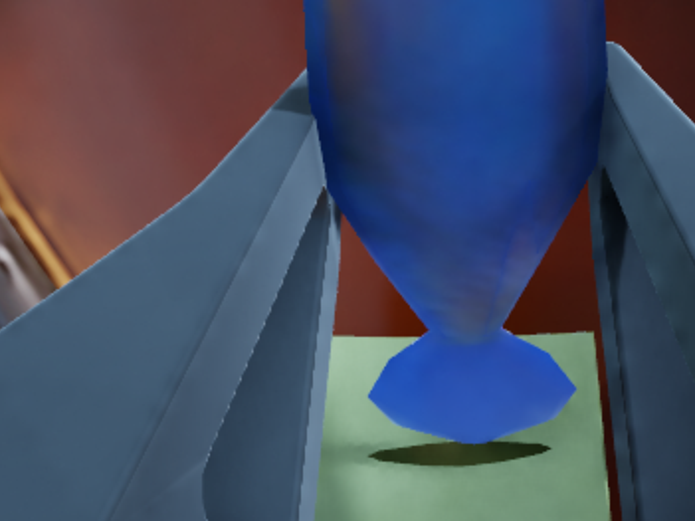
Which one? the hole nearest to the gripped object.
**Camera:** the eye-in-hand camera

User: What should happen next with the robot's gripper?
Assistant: Shift the gripped object 3 mm left and 3 mm farther from the camera. Then push it straight in.

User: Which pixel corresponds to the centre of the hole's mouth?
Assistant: (459, 453)

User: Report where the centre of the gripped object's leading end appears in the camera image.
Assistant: (474, 436)

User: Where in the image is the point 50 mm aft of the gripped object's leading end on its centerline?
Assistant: (469, 311)

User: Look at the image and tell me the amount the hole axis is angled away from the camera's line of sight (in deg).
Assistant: 21 degrees

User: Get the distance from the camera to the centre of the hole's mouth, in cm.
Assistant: 20.0 cm

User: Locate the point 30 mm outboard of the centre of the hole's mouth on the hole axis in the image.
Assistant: (453, 392)

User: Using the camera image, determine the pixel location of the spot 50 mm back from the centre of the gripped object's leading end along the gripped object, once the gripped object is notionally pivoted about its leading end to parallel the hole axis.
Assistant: (465, 302)

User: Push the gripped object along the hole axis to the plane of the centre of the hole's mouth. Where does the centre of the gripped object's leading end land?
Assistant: (476, 467)
